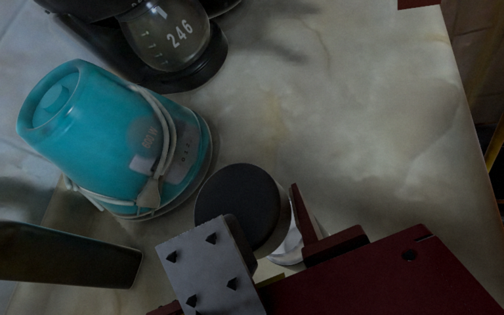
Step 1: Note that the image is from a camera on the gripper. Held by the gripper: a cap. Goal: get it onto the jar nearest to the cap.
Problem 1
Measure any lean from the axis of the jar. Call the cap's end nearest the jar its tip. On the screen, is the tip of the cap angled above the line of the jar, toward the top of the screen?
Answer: Yes
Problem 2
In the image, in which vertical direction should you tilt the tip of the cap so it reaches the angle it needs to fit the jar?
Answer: Down
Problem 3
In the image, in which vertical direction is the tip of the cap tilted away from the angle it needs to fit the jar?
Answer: Up
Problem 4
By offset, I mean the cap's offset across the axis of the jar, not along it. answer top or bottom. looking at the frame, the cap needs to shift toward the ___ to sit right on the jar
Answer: top
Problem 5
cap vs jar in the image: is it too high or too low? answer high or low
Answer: low
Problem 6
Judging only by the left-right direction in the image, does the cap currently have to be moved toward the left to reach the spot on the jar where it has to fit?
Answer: No
